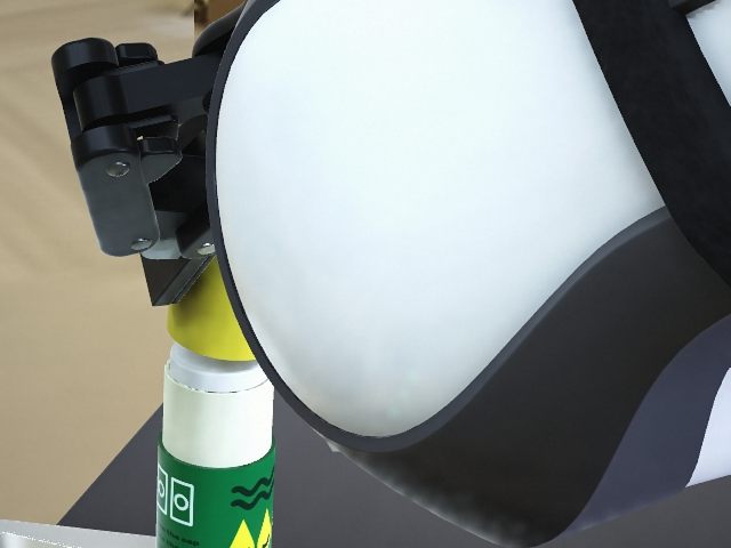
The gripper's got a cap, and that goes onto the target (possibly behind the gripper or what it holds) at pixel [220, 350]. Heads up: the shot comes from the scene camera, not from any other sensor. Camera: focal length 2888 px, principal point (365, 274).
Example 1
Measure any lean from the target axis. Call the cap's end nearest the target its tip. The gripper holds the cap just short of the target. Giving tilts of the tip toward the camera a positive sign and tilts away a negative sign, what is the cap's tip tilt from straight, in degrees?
-3°
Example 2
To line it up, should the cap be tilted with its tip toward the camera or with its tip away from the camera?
Tilt it 3° with its tip toward the camera.
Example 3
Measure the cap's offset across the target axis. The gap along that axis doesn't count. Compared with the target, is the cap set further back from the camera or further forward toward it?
Further back
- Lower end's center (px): (229, 329)
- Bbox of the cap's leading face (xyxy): [166, 298, 292, 361]
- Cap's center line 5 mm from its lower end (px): (231, 311)
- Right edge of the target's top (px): (270, 352)
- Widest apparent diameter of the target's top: 100 px
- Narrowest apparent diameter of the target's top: 45 px
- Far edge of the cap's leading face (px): (230, 299)
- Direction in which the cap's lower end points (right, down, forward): [-0.11, 0.88, 0.47]
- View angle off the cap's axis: 61°
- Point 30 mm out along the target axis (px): (224, 240)
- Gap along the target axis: 0.49 cm
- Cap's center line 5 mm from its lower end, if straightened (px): (230, 311)
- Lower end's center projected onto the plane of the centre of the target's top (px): (228, 347)
